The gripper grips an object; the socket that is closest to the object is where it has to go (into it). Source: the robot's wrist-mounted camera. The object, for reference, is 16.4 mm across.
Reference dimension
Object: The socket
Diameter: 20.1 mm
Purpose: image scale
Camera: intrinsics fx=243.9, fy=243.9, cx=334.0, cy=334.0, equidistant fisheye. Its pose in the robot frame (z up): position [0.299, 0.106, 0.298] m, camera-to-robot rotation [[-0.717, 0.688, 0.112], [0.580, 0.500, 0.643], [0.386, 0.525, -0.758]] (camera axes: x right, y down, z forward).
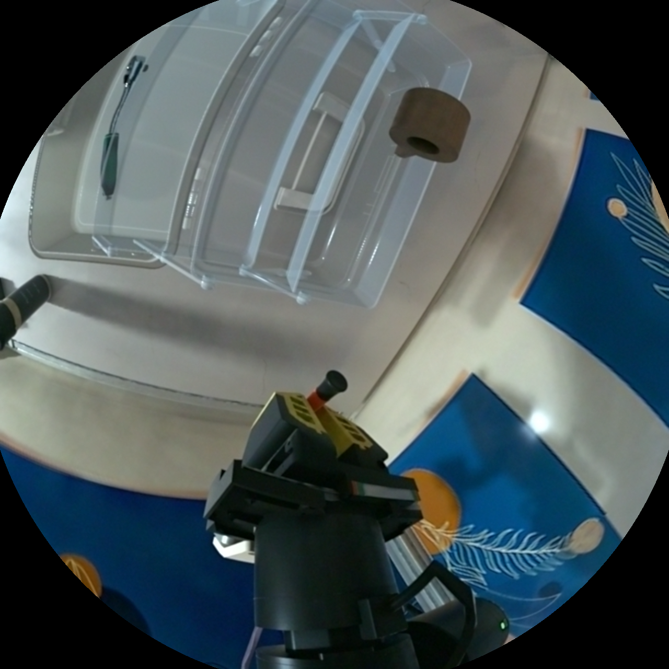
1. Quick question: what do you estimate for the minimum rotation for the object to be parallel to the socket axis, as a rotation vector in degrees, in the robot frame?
[8, -13, 11]

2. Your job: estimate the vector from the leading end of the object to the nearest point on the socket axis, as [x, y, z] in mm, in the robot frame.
[-2.7, 4.7, -15.5]

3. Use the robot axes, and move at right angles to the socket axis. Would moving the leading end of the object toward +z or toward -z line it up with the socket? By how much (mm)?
-z, 15.5 mm

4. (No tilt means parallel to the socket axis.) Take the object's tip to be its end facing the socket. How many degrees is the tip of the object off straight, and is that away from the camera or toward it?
5°, toward the camera

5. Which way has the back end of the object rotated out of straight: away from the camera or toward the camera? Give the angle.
Away from the camera, 5°

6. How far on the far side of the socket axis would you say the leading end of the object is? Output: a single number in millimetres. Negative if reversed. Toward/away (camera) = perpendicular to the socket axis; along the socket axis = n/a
-15.6

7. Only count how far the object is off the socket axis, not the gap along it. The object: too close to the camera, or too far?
Too close

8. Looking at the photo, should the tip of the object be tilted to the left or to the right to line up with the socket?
To the left.

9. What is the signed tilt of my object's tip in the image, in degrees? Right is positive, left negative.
18°

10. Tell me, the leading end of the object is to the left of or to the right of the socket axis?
Right

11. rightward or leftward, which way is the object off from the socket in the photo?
rightward

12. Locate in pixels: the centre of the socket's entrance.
(423, 145)

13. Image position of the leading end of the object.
(338, 379)

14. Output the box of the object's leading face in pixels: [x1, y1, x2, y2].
[327, 369, 348, 390]

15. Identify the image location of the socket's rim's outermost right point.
(439, 152)

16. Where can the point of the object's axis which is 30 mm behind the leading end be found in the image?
(313, 403)

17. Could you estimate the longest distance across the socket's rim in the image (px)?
36 px

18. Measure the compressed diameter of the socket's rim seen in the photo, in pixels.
13 px

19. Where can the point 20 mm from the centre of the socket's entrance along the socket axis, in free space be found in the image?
(412, 173)

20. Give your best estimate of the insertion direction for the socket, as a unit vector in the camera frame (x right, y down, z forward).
[0.33, -0.85, -0.42]

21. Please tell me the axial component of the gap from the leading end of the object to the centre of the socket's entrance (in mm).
149.5 mm

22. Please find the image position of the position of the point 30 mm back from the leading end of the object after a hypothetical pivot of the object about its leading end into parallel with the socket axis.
(323, 412)

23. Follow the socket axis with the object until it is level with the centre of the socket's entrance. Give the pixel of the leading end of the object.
(436, 139)
